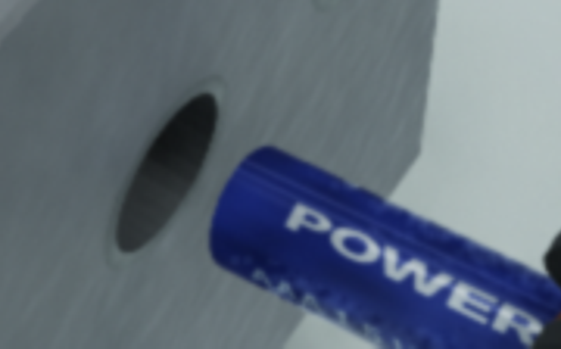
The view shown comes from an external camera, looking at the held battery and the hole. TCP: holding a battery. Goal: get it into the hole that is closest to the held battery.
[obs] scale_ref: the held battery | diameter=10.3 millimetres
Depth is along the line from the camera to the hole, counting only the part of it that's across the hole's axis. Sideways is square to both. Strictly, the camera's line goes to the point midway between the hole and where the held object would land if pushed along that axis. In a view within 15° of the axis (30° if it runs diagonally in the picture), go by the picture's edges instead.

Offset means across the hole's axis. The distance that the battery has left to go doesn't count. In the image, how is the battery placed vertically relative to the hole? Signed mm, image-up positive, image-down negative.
+0.9 mm
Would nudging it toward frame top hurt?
Yes
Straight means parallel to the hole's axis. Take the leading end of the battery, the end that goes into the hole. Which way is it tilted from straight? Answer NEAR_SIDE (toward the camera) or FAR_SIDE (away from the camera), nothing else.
FAR_SIDE
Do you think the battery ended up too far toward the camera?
Yes
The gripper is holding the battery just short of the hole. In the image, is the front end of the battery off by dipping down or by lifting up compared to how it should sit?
down
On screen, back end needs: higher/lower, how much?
Lower, 4°
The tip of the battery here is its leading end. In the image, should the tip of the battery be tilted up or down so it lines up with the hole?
up
